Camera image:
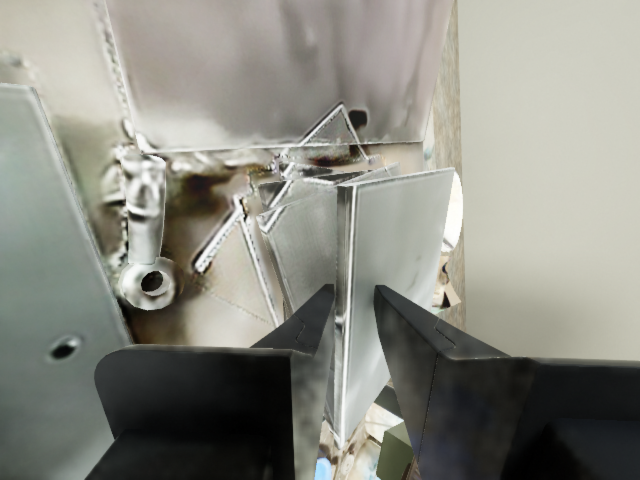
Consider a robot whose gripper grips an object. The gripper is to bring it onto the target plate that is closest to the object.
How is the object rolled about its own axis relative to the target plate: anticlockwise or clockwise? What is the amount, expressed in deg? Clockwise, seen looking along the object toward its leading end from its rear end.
clockwise, 7.8 degrees
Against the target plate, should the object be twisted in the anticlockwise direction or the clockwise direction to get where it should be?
anticlockwise
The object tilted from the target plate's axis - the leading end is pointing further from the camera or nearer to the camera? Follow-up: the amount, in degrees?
nearer, 7.0 degrees
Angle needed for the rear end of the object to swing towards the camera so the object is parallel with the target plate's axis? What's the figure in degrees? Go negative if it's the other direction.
7.0
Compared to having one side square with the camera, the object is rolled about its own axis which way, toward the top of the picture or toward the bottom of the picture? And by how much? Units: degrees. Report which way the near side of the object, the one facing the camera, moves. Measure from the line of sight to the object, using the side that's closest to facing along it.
down, 29.9 degrees
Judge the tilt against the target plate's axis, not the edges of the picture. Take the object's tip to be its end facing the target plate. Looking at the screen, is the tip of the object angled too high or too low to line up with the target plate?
Too high
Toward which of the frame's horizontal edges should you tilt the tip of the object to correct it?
Toward the bottom edge
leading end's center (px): (400, 283)
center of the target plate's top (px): (372, 278)
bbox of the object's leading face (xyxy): [332, 167, 449, 445]
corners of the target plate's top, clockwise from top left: (259, 215), (401, 160), (423, 306), (333, 436)
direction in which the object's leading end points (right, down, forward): [-0.75, -0.21, 0.63]
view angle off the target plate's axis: 58.2 degrees
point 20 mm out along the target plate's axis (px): (402, 283)
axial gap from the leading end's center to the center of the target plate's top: 18.5 mm
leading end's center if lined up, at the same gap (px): (400, 283)
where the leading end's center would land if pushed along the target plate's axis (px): (373, 279)
